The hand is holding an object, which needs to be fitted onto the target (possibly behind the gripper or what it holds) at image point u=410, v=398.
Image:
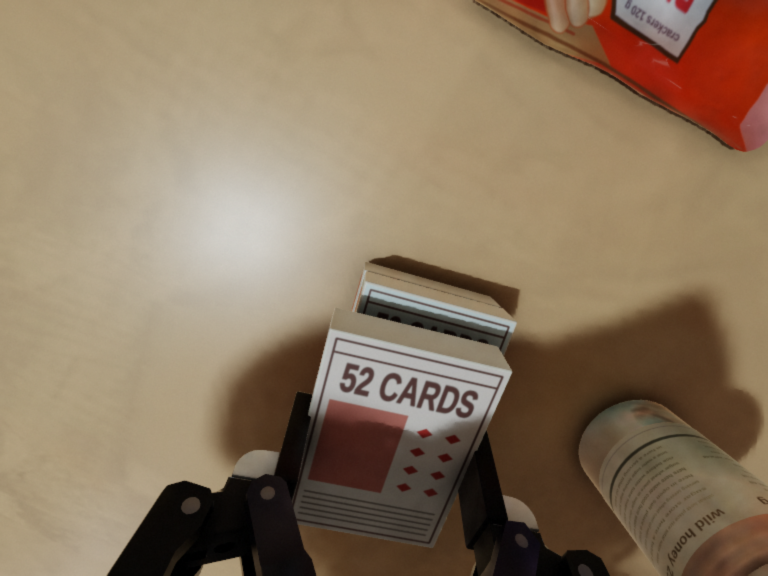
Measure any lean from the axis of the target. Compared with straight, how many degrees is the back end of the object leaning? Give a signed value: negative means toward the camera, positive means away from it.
+5°

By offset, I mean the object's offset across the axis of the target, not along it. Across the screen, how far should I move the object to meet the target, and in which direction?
11 mm to the right

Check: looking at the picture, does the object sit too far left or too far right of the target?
Too far left

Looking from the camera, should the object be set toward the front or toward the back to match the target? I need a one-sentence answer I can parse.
It should be set toward the front.

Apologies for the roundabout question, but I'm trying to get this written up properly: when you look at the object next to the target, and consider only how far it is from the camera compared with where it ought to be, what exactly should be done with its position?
Move it closer to the camera

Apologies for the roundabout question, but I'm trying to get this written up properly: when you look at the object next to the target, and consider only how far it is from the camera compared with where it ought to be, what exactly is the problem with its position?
It's too far from the camera
